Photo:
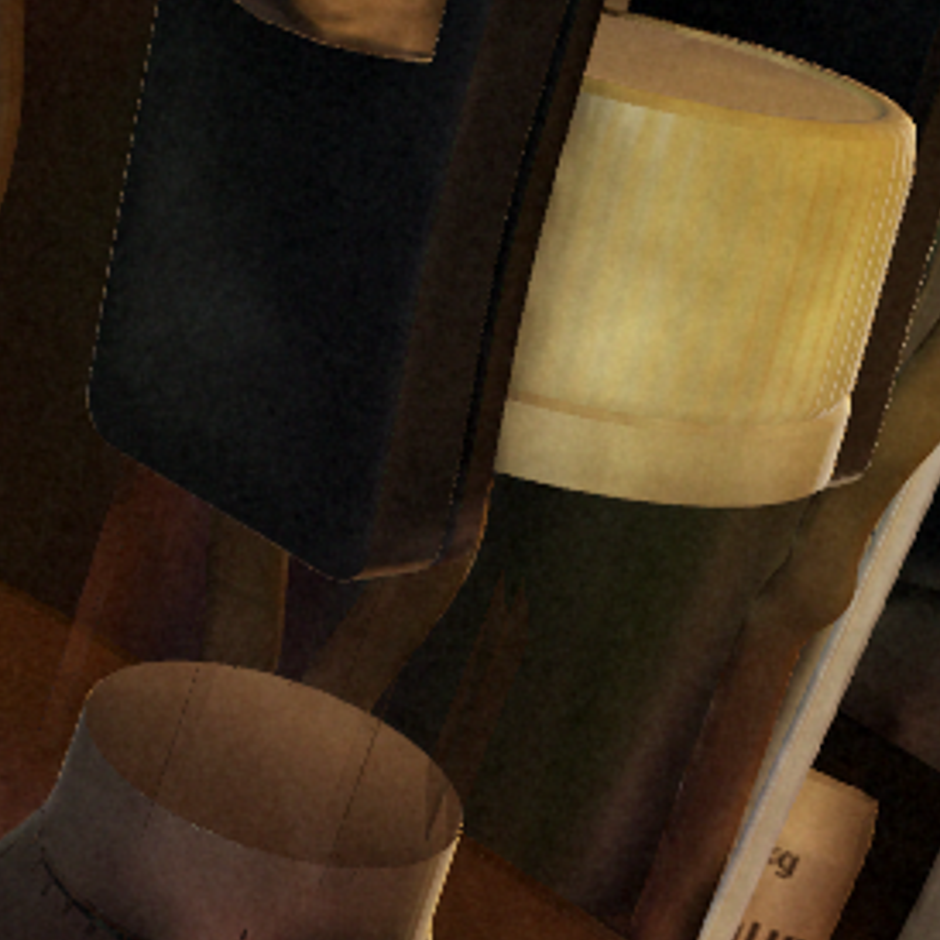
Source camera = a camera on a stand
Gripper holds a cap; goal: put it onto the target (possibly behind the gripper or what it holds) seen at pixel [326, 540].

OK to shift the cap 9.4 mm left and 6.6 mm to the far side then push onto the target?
Not yet. Tilt the cap's top 7° right, pivoting on its leading end. Then make that move, and push it straight on.
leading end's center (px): (547, 397)
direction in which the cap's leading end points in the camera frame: [-0.22, 0.91, 0.36]
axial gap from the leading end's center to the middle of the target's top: 15.4 mm
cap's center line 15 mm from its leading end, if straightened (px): (641, 151)
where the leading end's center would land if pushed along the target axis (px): (459, 632)
